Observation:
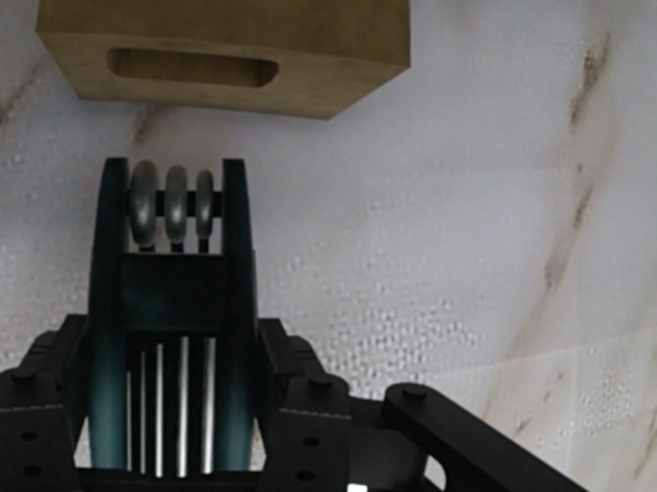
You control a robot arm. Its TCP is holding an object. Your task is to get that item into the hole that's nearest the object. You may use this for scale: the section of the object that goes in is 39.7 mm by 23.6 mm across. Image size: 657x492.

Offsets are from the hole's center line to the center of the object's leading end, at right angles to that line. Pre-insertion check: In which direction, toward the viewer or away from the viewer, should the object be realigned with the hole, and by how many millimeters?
Away from the viewer, 9.3 mm
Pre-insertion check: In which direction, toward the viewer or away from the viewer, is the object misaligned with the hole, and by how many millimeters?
Toward the viewer, 9.3 mm
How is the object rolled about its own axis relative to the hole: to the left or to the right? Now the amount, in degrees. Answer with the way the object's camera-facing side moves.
left, 3 degrees
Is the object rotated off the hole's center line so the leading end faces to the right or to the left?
left
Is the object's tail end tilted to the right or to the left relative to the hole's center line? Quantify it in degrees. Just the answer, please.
right, 3 degrees
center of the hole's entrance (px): x=191, y=68
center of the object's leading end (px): x=175, y=157
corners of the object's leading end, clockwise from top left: x=102, y=154, x=246, y=156, x=242, y=161, x=109, y=159
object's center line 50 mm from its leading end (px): x=171, y=357
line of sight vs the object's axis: 83 degrees
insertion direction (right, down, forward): [0.07, -1.00, -0.02]
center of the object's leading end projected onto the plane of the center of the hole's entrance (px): x=182, y=58
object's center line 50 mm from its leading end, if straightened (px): x=160, y=357
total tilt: 3 degrees
